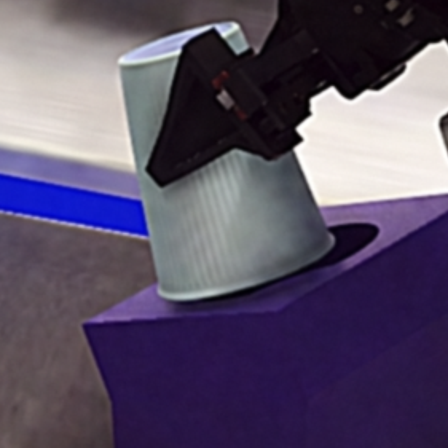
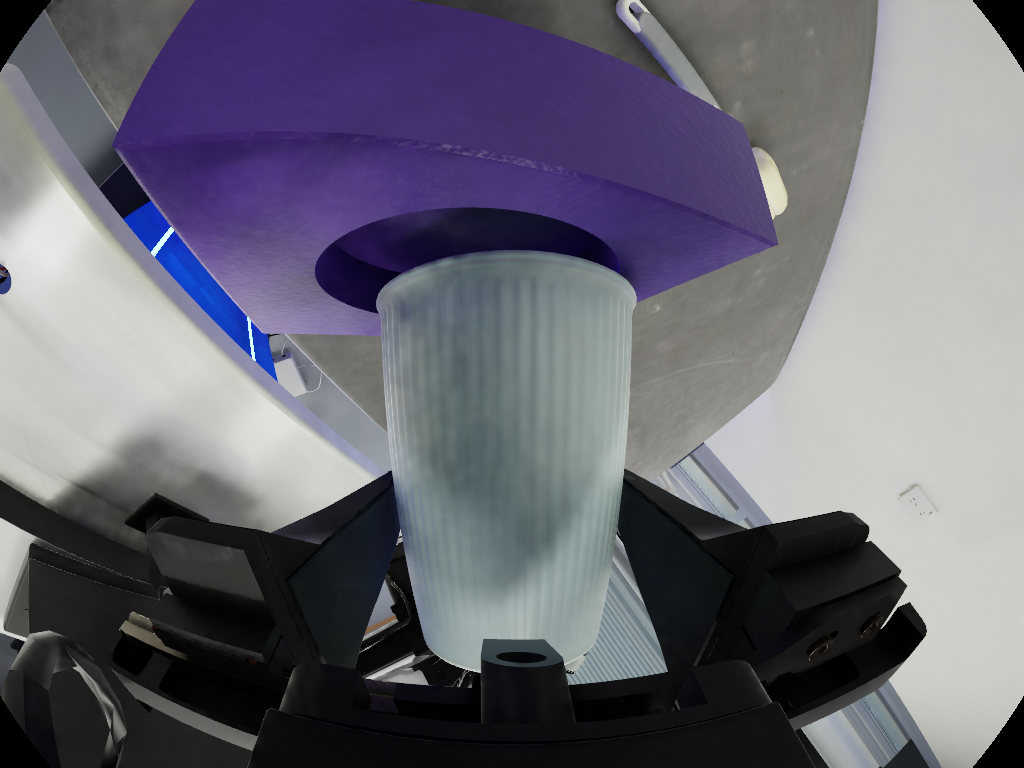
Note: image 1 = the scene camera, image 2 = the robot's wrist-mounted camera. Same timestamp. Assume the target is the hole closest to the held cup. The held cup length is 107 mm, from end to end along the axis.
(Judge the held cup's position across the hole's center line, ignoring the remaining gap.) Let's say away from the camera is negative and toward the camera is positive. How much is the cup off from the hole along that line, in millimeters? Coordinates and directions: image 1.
+3.2 mm
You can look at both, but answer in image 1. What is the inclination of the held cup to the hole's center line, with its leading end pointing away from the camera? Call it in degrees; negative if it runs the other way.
1
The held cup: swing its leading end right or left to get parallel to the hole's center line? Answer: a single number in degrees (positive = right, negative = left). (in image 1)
3
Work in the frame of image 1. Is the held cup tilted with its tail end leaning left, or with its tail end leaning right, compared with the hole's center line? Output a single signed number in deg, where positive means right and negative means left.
3
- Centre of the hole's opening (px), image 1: (285, 260)
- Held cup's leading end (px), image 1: (247, 267)
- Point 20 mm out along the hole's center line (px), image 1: (270, 219)
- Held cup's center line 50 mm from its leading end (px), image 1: (215, 163)
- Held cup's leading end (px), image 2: (505, 306)
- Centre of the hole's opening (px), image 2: (465, 283)
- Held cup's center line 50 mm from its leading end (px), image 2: (507, 464)
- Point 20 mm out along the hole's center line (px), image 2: (466, 350)
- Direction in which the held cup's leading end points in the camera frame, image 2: [-0.02, -0.99, 0.15]
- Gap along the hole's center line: 3.7 mm
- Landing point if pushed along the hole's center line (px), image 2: (504, 296)
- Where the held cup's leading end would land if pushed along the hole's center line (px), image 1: (250, 275)
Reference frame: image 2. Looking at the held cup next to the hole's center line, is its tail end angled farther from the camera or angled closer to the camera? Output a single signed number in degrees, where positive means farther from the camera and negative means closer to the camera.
-3
